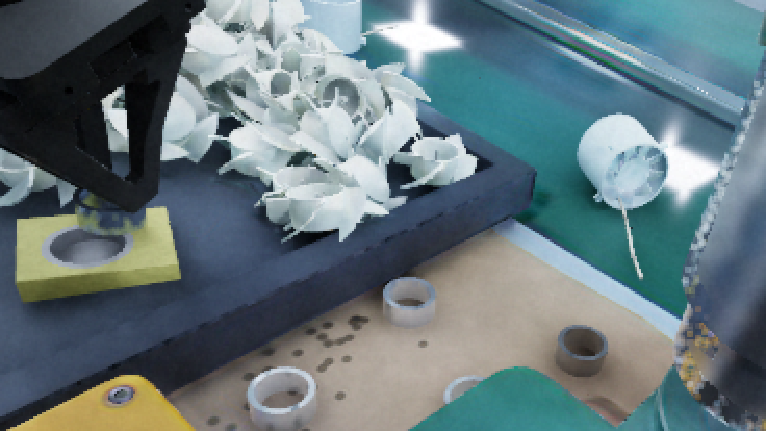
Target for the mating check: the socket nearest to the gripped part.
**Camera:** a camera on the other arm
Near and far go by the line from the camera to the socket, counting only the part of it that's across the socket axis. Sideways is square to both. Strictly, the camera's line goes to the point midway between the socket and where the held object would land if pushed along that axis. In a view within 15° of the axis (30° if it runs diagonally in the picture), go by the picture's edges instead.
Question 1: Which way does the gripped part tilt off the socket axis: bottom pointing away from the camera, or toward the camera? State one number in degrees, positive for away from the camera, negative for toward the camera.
-1

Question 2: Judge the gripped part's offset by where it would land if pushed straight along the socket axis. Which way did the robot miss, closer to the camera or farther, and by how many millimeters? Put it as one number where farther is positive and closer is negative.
+6.2 mm

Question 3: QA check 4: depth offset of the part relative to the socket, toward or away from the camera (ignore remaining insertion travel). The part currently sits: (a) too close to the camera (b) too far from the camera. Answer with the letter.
b

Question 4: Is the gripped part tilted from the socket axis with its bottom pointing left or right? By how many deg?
left, 4°

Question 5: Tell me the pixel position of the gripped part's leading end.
(113, 219)

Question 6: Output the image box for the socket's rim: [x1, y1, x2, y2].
[49, 226, 125, 263]

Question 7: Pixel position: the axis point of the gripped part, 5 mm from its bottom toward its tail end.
(111, 209)

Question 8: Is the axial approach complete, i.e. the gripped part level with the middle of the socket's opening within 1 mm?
no

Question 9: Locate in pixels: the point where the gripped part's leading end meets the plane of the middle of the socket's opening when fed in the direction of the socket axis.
(116, 232)

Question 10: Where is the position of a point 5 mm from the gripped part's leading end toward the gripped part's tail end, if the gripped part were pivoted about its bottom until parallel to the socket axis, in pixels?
(110, 209)
